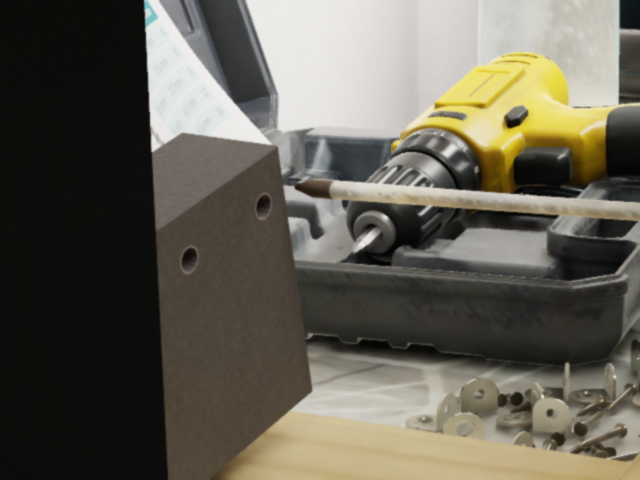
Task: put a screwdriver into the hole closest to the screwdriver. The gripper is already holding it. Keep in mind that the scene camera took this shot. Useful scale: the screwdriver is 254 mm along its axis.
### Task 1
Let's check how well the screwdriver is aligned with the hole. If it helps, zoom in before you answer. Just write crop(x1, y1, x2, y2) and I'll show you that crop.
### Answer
crop(220, 90, 370, 240)
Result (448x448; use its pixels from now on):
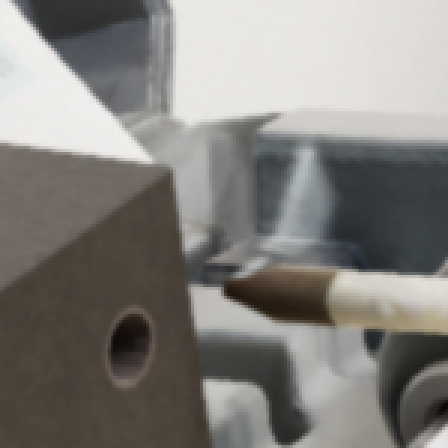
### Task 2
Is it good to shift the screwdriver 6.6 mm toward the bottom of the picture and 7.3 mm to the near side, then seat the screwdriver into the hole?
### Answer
Not yet. Swing the screwdriver's tail end 4.4° toward the bottom of the picture, pivoting on its leading end. Then make that move, and slide it straight in.
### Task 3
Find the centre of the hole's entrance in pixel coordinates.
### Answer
[130, 346]
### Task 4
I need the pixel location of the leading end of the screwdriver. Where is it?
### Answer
[225, 289]
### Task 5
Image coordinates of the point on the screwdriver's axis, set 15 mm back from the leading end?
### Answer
[364, 297]
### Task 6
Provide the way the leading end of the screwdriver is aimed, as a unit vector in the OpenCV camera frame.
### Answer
[-0.85, -0.06, 0.53]
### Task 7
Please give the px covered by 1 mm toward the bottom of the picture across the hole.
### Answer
10.9
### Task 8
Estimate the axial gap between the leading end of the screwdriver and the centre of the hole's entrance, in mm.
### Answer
4.7
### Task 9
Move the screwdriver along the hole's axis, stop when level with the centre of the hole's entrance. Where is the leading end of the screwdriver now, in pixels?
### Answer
[184, 283]
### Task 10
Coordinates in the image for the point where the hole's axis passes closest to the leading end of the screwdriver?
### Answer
[171, 353]
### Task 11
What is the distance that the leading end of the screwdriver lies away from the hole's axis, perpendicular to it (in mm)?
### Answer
9.8
